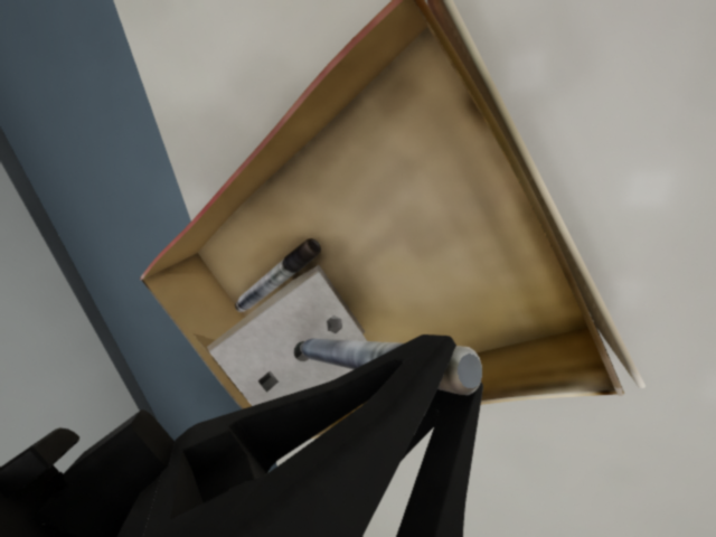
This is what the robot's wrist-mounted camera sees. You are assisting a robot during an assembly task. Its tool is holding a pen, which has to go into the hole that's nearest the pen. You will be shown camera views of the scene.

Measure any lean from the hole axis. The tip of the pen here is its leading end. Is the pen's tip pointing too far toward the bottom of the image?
Yes
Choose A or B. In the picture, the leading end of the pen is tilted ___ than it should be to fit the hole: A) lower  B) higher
A
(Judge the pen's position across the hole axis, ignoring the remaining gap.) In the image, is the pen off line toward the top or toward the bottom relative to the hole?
Toward the top
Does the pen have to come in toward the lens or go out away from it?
out
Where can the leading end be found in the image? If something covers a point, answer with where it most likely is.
(304, 347)
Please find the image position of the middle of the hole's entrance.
(303, 351)
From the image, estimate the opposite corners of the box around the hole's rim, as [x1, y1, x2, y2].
[293, 341, 312, 361]
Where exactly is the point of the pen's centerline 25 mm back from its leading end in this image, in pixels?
(317, 349)
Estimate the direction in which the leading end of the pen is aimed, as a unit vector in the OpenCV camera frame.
[-0.46, 0.17, 0.87]
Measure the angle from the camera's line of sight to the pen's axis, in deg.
18
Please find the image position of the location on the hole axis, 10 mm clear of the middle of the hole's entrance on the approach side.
(307, 352)
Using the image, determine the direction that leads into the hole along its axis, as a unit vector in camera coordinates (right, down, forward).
[-0.45, 0.15, 0.88]
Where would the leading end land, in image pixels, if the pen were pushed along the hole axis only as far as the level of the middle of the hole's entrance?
(301, 346)
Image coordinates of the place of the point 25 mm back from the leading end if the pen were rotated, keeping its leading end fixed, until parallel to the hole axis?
(316, 350)
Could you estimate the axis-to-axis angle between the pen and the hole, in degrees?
2
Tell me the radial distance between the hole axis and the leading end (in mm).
3.5
